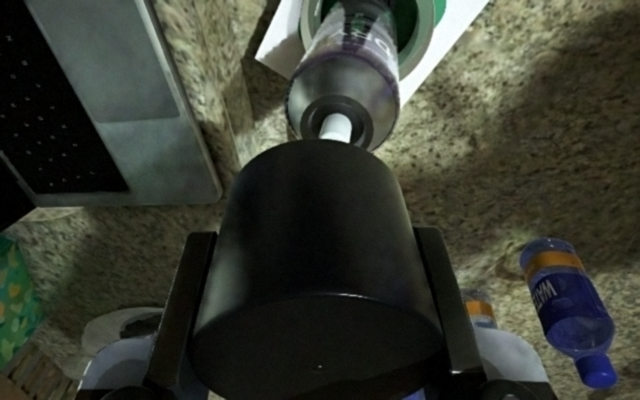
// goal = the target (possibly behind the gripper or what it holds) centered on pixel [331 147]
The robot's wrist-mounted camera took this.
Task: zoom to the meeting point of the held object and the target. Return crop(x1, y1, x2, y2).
crop(140, 90, 390, 340)
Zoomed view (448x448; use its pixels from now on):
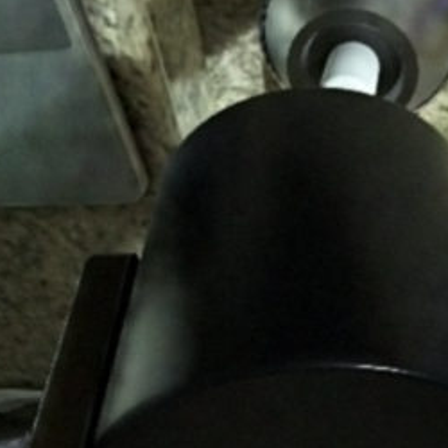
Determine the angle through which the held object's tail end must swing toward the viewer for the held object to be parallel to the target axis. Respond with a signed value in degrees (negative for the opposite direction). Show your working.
If it were straight, the held object would be seen about 42° from end-on
It's seen about 43° from end-on
Its tail end leans 43 - 42 = 1° away from the viewer, so its leading end points toward the viewer
So: 1
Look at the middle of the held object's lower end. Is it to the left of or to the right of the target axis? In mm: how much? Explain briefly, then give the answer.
Leading end at [314, 219], target at [343, 103]
Gap along the axis ≈ 37.8 mm
Pushed straight on, it lands at [343, 103]
Its miss has a component of 0.5 px to the left
Scale that way ≈ 4.77 px/mm
Offset = 0.5 / 4.77 = 0.1 mm
So: 0.1 mm left
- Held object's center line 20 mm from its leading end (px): [316, 314]
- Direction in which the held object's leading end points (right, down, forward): [-0.02, -0.65, 0.76]
